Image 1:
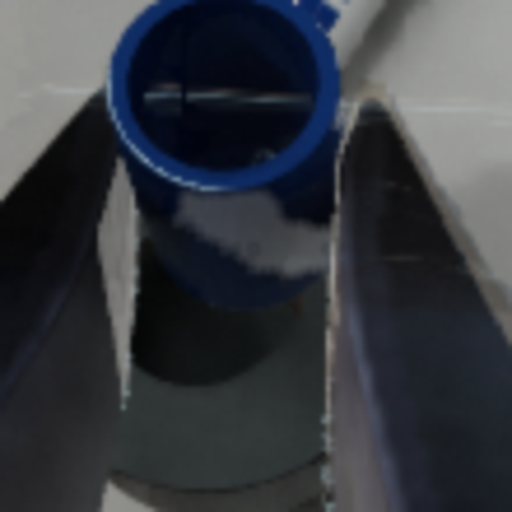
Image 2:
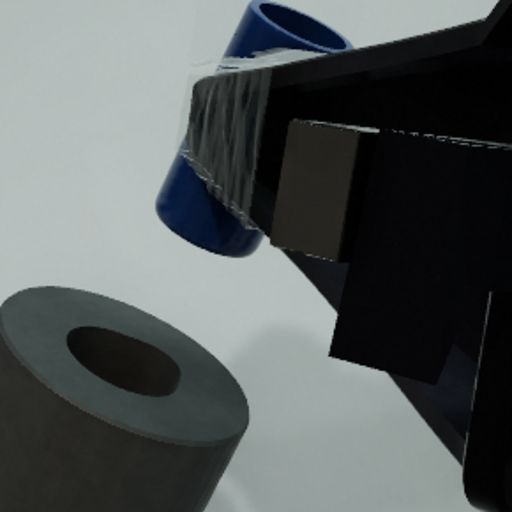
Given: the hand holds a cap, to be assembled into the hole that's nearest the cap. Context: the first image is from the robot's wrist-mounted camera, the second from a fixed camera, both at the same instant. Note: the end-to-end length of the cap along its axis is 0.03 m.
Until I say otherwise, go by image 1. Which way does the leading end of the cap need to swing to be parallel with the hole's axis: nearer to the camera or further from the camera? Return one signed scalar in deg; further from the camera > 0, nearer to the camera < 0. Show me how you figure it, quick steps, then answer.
If it were straight, the cap would be seen about 18° from end-on
It's seen about 18° from end-on
Its back end leans 18 - 18 = 0°
Final answer: 0
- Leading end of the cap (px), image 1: [255, 226]
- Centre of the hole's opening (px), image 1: [204, 303]
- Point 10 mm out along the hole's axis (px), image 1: [196, 275]
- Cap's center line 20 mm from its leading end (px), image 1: [243, 140]
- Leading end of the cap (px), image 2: [207, 230]
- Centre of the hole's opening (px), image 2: [126, 360]
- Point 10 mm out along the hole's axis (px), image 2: [157, 298]
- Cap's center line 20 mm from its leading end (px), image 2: [271, 98]
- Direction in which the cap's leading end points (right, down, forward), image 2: [-0.40, 0.84, 0.36]
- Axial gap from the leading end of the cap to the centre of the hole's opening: 19.7 mm
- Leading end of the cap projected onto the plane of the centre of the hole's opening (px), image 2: [147, 352]
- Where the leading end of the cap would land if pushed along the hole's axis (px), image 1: [264, 288]
